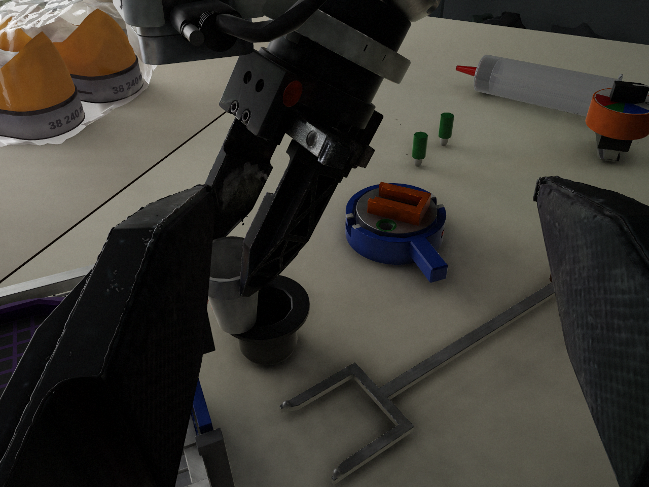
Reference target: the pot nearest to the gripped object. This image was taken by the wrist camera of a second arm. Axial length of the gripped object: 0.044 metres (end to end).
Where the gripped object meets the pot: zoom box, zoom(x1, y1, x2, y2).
zoom(110, 200, 290, 380)
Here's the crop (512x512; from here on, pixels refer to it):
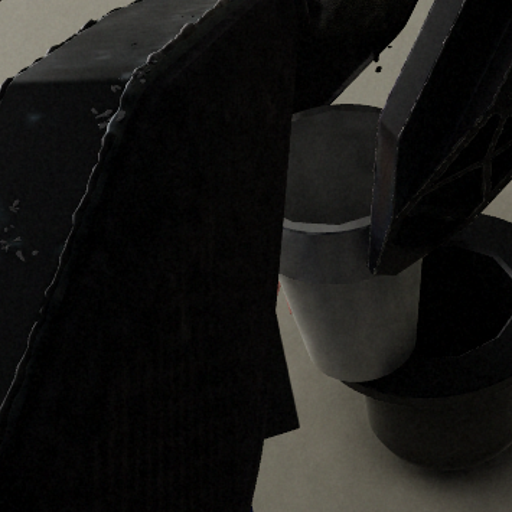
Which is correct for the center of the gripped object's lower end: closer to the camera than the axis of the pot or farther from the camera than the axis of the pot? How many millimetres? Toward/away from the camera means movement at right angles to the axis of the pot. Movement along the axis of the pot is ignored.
9 mm closer
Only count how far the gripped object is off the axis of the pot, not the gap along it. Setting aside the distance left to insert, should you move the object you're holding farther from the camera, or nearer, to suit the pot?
Farther
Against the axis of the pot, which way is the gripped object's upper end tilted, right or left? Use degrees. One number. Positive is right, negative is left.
0
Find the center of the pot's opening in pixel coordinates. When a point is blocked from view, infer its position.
(437, 297)
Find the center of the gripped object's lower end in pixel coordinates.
(362, 341)
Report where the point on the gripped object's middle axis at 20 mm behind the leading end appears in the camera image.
(350, 265)
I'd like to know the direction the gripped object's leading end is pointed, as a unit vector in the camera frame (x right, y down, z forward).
[0.00, 0.76, 0.65]
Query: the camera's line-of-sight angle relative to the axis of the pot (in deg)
45
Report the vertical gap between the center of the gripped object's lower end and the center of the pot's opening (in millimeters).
1
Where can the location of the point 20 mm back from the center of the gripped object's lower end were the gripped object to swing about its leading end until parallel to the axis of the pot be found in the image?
(349, 264)
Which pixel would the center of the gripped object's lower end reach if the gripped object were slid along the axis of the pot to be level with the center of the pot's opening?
(363, 345)
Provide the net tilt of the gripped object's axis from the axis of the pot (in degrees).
1
